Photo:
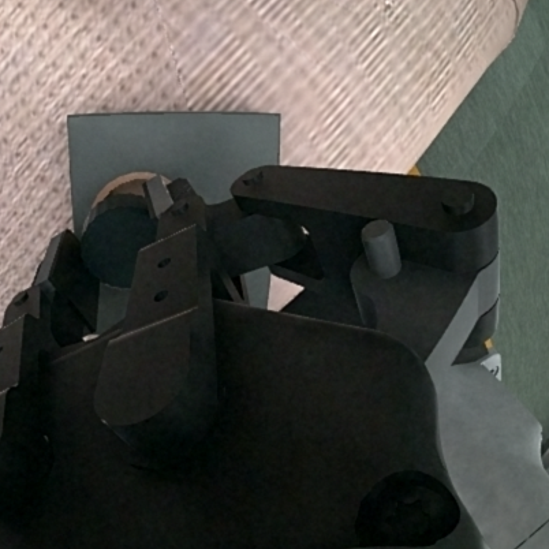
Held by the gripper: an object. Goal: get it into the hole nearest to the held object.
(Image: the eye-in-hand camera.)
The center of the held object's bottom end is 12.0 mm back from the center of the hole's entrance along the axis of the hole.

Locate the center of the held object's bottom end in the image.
(126, 234)
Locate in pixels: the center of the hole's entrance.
(141, 223)
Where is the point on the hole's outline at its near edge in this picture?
(136, 179)
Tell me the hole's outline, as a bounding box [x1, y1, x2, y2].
[95, 179, 186, 266]
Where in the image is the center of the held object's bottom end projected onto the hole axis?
(143, 233)
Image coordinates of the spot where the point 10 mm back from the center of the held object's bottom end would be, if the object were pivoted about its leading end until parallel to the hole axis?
(126, 243)
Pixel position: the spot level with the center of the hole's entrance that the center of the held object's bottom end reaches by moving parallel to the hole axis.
(125, 224)
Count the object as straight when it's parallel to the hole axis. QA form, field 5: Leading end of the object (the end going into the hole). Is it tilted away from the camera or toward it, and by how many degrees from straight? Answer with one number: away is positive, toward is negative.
-4.5°
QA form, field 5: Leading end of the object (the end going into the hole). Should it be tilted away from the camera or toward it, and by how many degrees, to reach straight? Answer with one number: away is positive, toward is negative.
4.5°
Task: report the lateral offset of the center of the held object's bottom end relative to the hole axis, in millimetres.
6.2
